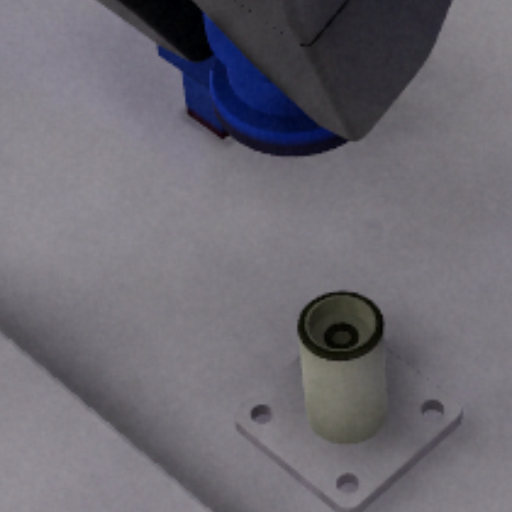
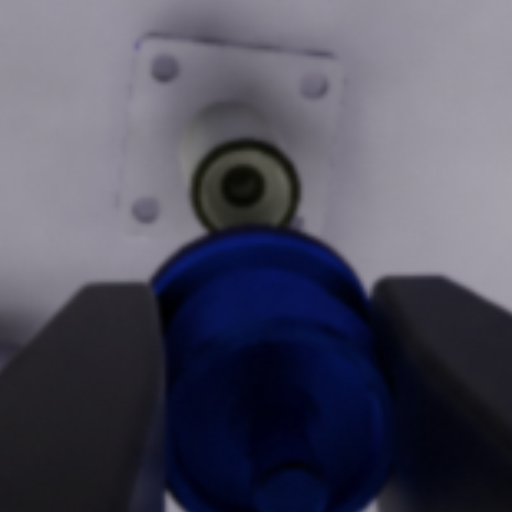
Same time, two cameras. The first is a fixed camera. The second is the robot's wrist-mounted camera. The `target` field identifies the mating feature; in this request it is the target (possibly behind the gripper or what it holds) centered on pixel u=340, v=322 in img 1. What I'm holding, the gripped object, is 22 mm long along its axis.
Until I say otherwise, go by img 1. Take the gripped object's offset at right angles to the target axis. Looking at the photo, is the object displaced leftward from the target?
Yes

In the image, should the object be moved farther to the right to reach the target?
Yes

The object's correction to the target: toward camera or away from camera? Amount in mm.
Toward camera, 1 mm.

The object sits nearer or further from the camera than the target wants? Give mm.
Further, 1 mm.
